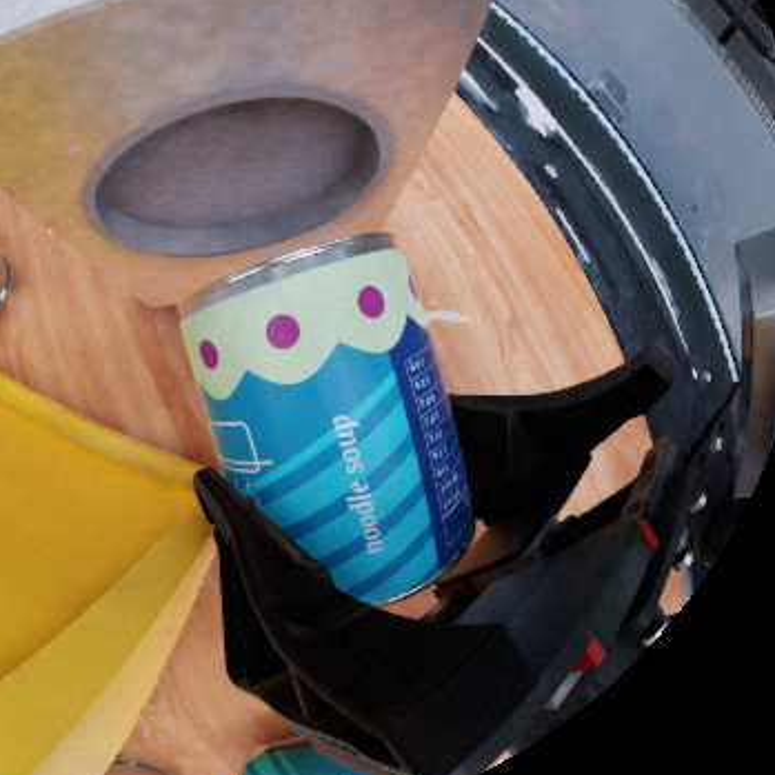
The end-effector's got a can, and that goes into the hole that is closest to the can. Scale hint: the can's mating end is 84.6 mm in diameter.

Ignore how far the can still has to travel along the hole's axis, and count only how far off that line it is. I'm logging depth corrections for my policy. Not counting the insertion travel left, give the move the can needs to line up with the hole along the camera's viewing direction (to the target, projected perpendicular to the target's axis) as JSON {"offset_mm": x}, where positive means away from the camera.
{"offset_mm": -33.1}
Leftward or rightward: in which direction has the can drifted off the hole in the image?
Rightward
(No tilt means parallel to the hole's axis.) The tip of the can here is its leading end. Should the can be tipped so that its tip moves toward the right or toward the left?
Its tip should move toward the right.
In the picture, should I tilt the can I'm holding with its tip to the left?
No
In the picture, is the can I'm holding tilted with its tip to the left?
Yes
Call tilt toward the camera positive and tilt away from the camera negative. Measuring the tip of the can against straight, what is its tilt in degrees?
+7.3°
